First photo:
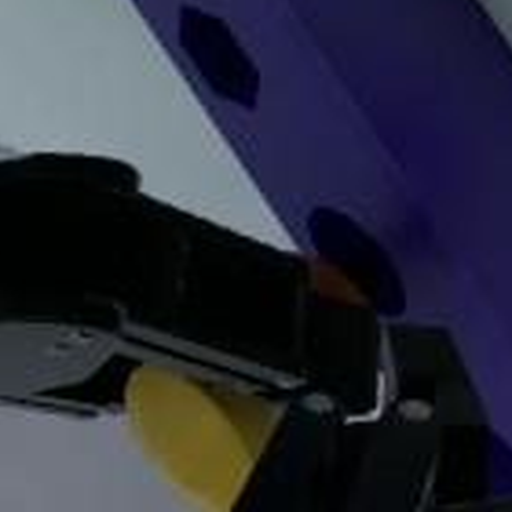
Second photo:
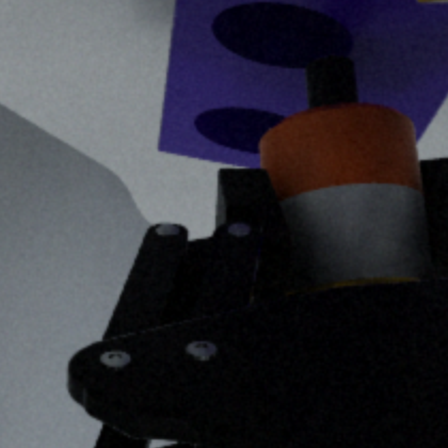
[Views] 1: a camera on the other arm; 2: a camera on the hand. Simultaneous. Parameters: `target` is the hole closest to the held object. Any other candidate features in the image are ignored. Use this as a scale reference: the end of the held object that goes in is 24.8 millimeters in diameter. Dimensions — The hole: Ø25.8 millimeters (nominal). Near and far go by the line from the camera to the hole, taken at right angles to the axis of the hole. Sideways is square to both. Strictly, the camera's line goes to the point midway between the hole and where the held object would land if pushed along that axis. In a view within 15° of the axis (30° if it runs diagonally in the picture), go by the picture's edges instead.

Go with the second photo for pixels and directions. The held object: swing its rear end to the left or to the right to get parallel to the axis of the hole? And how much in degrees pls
13 deg left
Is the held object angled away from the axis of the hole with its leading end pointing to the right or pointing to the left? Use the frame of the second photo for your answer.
left
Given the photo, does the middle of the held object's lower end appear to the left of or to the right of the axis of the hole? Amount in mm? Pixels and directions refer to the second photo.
9.2 mm right
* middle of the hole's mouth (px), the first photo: (355, 261)
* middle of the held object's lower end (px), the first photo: (365, 272)
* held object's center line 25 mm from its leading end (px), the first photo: (285, 349)
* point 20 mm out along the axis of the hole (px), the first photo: (282, 324)
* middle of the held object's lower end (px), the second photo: (329, 64)
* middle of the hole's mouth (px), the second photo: (282, 36)
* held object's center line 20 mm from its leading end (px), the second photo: (339, 167)
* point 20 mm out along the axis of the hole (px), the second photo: (264, 137)
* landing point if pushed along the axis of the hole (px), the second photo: (332, 45)
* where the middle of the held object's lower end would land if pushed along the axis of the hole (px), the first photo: (379, 260)
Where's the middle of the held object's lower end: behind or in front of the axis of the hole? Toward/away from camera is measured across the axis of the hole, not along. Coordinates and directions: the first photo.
in front
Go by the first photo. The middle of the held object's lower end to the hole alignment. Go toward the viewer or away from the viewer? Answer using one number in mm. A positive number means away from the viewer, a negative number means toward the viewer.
8.8
